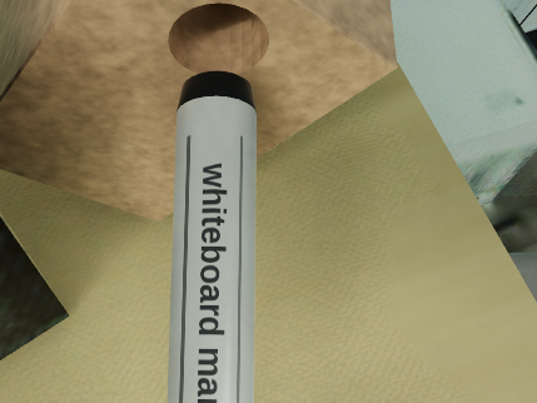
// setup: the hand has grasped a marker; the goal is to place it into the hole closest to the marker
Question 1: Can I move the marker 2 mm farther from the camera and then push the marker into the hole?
No. That move goes the wrong way. Swing the marker's back end 9 degrees closer to the camera, pivoting on its leading end. Shift the marker 2 mm closer to the camera. Then guide it straight in.
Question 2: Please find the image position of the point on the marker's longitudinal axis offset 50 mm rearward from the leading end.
(212, 328)
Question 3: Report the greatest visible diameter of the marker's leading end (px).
72 px
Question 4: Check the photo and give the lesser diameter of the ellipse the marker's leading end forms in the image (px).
38 px
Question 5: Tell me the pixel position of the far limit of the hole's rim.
(218, 76)
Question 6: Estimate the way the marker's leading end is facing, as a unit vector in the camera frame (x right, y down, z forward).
[0.02, -0.98, 0.18]
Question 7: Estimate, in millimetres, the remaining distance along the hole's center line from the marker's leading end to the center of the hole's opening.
9 mm
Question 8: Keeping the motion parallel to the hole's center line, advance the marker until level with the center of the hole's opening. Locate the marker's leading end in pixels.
(217, 48)
